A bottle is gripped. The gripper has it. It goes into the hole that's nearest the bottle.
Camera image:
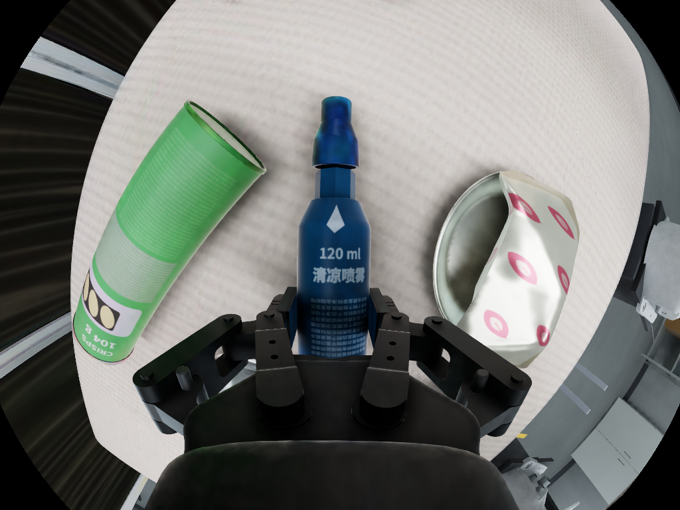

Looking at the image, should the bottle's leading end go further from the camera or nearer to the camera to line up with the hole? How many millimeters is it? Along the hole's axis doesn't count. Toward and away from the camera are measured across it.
Unclear from this view: probably between 2 mm nearer and 16 mm further. A closer look or another angle would help.
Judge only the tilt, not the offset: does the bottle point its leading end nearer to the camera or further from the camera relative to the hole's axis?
Further
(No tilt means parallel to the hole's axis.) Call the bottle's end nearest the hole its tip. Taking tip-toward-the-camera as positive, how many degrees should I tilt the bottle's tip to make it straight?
11 degrees
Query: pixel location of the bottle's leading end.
(335,173)
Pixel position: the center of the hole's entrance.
(335,167)
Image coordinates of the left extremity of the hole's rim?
(314,167)
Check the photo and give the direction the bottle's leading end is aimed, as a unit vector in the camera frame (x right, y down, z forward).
[0.02, -1.00, -0.01]
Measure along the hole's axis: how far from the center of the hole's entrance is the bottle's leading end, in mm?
4 mm
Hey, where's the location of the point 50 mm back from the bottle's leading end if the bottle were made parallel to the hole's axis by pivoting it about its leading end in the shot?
(334,255)
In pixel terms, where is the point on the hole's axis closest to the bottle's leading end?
(335,173)
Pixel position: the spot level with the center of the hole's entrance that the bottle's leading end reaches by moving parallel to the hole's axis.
(335,166)
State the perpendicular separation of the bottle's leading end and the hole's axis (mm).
2 mm
